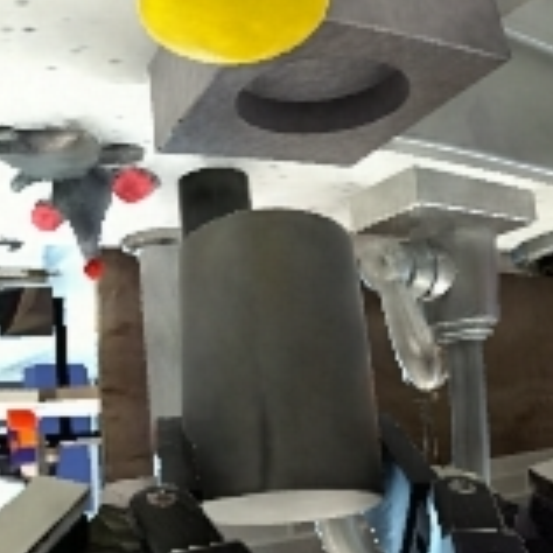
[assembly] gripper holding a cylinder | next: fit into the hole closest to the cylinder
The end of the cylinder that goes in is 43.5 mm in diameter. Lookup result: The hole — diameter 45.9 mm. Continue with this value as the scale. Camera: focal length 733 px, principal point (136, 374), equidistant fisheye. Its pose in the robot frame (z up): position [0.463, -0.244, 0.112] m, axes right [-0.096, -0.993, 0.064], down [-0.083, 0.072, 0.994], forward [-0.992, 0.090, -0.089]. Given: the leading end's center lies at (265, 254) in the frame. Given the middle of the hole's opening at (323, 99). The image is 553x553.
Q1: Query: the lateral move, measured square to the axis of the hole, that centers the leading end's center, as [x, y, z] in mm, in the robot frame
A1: [2.0, -19.3, 0.0]

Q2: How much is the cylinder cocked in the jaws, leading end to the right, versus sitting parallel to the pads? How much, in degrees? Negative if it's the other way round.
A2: 0

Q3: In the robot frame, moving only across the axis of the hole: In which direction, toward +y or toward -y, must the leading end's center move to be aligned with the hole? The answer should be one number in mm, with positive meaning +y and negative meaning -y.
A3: -19.3

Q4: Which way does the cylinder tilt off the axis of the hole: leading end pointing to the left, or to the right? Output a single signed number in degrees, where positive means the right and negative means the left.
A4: -1

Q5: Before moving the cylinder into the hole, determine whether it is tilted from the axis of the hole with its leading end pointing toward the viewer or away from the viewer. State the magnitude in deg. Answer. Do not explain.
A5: 15° away

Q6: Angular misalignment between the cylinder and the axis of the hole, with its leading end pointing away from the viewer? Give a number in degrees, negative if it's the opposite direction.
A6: 15

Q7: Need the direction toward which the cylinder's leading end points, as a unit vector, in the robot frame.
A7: [-0.26, -0.02, -0.96]

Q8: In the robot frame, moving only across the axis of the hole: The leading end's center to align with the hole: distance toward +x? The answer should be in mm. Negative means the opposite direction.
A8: 2.0

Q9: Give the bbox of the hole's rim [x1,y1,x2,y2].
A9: [235, 56, 410, 134]

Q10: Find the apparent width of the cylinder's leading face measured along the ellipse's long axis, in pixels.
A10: 178

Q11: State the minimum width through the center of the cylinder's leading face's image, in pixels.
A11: 87

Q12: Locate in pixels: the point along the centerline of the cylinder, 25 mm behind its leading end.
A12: (274, 350)

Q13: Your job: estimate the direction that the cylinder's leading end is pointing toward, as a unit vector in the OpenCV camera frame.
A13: [-0.01, -0.94, 0.35]

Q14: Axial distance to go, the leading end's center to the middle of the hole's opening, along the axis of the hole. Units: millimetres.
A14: 39.8 mm

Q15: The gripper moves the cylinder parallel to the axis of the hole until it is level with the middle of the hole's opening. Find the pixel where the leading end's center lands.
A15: (248, 106)

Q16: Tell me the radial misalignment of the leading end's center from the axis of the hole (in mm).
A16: 19.4
